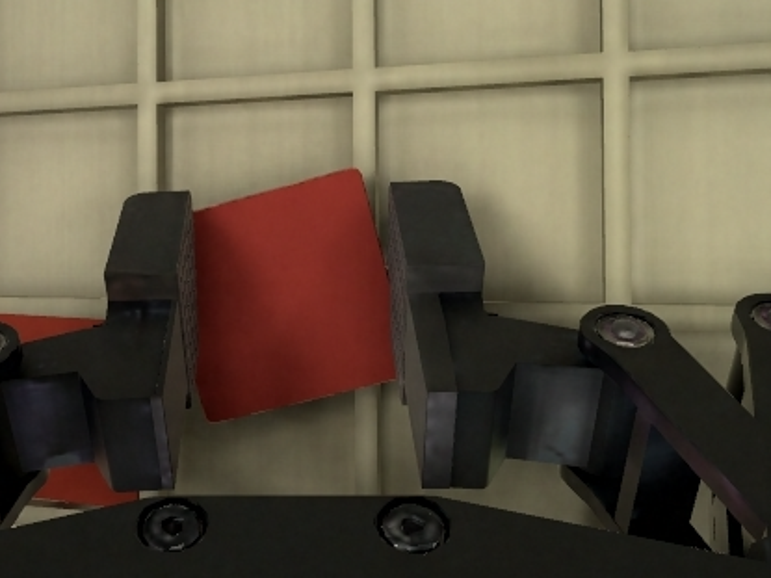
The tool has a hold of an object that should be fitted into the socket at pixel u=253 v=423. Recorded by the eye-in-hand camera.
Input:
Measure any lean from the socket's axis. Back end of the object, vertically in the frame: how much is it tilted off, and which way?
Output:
7°, down
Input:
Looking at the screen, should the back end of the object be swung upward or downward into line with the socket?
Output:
upward
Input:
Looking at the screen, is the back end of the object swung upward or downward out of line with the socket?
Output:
downward
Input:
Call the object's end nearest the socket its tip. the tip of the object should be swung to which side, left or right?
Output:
right
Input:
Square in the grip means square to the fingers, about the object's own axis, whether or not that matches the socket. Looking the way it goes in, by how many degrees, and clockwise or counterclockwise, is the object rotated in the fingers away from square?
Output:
It's rotated 13° counterclockwise away from square.
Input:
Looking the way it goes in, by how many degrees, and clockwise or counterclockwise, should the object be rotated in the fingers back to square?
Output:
It should be rotated 13° clockwise back to square.
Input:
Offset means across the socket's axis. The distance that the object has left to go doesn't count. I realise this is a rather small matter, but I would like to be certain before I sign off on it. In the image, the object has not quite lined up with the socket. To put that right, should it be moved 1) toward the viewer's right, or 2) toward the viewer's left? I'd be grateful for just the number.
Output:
2
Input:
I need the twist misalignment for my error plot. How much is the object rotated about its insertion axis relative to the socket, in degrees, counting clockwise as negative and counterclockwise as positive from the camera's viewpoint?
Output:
14°
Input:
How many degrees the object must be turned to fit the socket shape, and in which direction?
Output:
14° clockwise
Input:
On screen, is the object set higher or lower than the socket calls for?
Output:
higher
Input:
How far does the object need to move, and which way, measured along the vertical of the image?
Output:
17.2 mm toward the bottom
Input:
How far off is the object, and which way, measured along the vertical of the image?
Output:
17.2 mm toward the top
